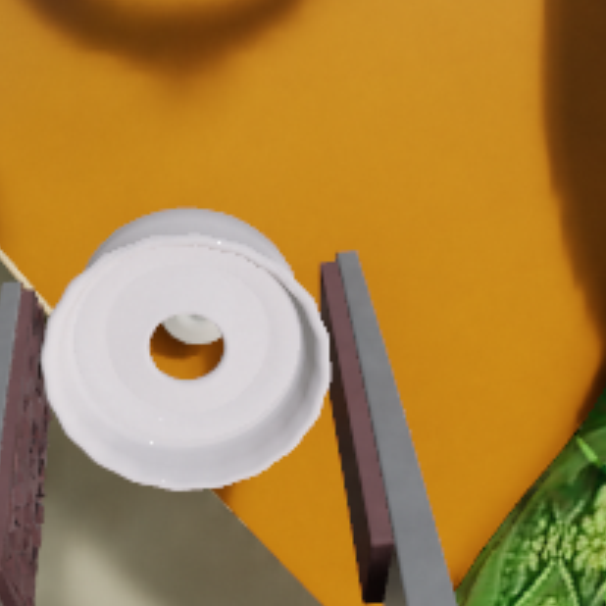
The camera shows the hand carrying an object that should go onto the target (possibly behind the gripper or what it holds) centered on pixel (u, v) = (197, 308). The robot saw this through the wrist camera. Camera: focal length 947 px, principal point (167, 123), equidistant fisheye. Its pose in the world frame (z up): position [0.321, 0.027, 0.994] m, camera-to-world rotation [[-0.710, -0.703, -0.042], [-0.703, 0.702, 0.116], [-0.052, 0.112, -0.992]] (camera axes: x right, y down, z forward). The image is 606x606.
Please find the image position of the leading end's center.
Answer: (187, 314)
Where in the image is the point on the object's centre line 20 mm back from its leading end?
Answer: (185, 363)
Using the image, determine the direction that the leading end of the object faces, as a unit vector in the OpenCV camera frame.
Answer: [0.03, -0.21, 0.98]
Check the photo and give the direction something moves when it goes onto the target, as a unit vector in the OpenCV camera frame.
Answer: [0.05, -0.11, 0.99]
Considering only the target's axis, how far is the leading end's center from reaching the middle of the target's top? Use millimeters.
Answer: 26.7 mm
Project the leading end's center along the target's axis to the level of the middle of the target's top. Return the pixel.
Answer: (191, 276)
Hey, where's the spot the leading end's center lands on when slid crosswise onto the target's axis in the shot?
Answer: (193, 351)
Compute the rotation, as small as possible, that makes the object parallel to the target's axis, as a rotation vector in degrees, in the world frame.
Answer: [3, 5, 0]
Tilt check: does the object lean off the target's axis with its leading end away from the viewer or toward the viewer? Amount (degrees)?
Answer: toward, 5.7 degrees
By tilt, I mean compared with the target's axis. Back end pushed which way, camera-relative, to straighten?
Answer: Toward the camera.
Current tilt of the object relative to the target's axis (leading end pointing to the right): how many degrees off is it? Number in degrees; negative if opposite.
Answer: -1.6
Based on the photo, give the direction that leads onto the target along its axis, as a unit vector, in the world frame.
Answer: [0.00, 0.00, -1.00]
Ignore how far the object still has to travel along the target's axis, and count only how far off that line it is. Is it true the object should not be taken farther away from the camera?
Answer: No
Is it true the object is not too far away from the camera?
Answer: Yes
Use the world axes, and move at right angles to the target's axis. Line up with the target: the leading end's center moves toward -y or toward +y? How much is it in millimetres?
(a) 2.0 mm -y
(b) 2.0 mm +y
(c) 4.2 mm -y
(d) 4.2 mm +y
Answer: d
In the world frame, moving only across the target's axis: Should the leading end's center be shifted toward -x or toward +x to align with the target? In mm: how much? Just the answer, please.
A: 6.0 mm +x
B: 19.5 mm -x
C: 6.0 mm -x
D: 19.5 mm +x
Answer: C
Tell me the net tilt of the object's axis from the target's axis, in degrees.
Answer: 5.9 degrees
